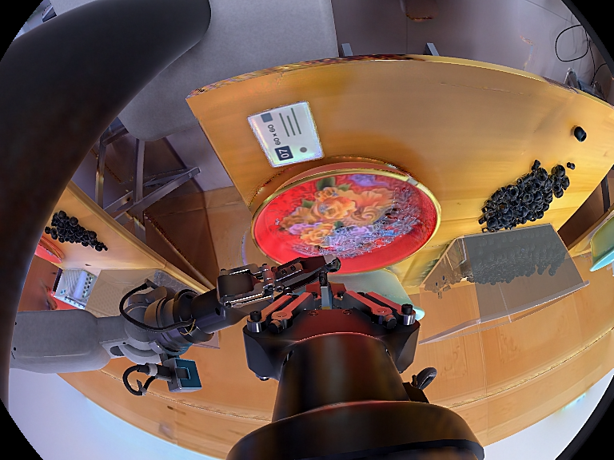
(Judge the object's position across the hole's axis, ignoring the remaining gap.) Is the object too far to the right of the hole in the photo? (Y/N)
N
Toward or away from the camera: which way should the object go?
Away from the camera
